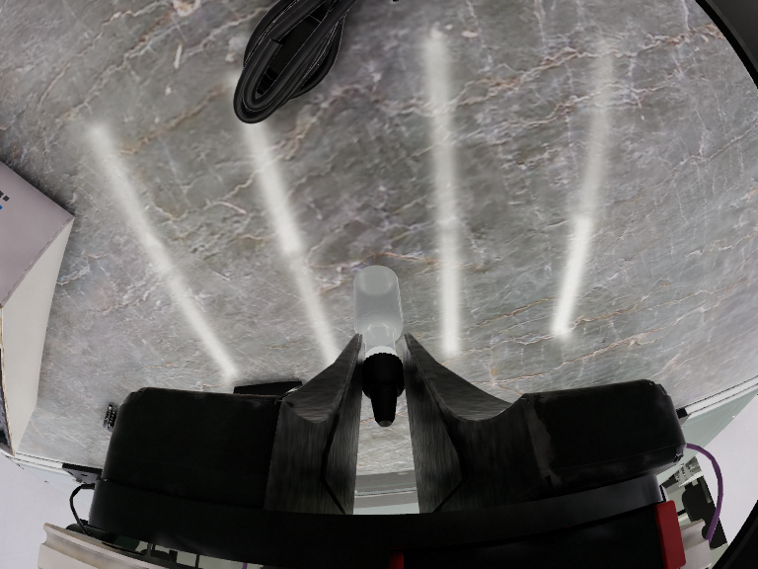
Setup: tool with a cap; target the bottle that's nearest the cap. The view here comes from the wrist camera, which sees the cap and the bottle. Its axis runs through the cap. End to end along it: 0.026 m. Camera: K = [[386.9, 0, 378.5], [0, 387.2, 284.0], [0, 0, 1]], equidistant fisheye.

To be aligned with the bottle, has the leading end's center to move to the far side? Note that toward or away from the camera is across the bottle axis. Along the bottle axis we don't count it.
no
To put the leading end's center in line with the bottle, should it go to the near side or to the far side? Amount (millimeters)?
near side, 1.8 mm
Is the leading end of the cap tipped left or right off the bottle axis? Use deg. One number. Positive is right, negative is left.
+1.0
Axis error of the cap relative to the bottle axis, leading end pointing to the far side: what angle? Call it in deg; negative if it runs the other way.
+2.5
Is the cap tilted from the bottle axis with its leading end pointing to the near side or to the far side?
far side
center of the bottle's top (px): (380, 355)
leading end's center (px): (382, 365)
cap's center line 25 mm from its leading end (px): (385, 422)
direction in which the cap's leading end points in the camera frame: [-0.03, -0.63, 0.78]
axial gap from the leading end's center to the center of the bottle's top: 3.3 mm
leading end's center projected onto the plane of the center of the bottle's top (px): (381, 358)
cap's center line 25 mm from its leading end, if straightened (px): (386, 424)
